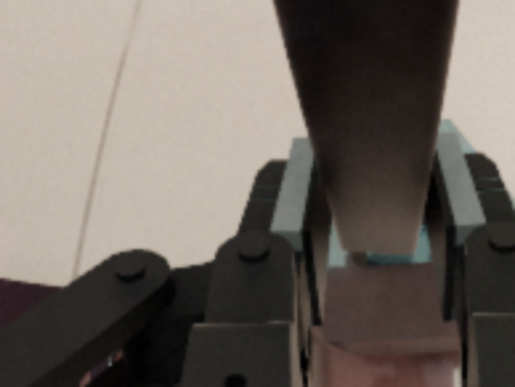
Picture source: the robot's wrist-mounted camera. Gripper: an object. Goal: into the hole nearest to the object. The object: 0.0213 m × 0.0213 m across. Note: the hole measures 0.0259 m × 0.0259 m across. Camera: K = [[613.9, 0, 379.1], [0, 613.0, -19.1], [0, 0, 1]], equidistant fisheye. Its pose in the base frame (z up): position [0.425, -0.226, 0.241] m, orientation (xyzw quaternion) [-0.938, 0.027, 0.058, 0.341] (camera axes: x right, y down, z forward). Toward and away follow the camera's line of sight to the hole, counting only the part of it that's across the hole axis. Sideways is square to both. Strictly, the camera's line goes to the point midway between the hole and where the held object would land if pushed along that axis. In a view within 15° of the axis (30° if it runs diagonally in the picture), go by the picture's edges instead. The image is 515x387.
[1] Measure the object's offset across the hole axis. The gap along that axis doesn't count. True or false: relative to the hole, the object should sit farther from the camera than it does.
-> True
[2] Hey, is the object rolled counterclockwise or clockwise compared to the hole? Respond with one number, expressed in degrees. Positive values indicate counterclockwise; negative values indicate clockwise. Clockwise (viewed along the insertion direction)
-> -5
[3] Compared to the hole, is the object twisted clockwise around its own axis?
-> yes
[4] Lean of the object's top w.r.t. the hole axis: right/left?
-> right
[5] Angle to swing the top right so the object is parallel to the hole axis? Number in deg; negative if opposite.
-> -6
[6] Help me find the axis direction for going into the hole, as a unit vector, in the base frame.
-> [0.00, 0.00, -1.00]
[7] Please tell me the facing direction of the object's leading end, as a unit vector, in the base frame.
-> [-0.12, 0.03, -0.99]
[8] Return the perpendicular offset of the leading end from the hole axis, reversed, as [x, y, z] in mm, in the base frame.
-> [1.1, 4.2, 0.0]
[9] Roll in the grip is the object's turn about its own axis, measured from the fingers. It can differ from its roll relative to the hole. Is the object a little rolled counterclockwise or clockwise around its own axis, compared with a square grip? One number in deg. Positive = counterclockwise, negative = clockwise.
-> -6
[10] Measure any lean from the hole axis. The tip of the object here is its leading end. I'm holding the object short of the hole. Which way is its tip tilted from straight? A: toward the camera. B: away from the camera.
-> B
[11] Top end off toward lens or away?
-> toward
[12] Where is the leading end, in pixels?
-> (380, 217)
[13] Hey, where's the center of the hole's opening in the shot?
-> (392, 226)
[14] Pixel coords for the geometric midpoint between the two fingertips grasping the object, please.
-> (376, 188)
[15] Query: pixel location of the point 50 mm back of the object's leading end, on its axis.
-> (377, 151)
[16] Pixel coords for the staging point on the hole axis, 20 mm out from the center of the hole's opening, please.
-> (384, 206)
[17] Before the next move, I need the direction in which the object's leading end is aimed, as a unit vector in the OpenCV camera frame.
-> [0.01, 0.62, 0.78]
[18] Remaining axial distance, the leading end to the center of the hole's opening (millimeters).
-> Unclear at this size: probably 5 to 26 mm. A closer look would settle it.
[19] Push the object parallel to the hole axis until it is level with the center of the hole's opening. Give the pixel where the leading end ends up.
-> (388, 238)
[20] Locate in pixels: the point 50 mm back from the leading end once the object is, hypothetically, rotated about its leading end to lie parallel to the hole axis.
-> (350, 146)
